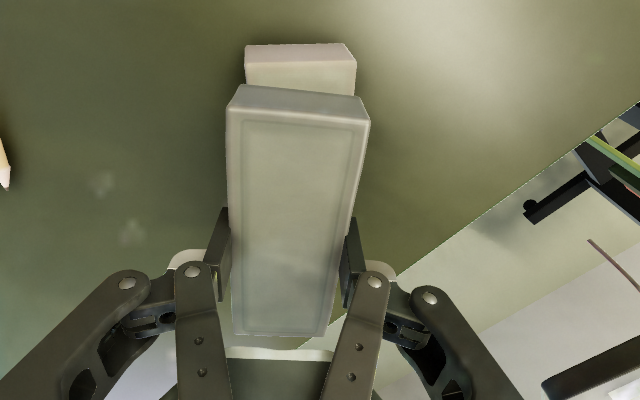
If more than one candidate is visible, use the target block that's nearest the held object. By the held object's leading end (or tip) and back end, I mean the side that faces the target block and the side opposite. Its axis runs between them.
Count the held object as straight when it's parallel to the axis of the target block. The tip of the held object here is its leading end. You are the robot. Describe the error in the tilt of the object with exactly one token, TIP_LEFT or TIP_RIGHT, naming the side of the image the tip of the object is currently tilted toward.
TIP_RIGHT
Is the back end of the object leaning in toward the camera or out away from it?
toward
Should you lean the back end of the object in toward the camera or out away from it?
away
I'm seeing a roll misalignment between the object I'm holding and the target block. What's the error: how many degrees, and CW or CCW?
6° CW
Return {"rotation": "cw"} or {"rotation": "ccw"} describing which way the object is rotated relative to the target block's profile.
{"rotation": "cw"}
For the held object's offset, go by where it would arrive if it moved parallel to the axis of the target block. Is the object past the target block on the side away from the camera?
Yes
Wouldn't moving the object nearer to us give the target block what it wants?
Yes
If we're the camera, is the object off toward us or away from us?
away from us
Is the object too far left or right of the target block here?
left
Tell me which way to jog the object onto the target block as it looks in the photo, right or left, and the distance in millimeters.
Right, 10.1 millimeters
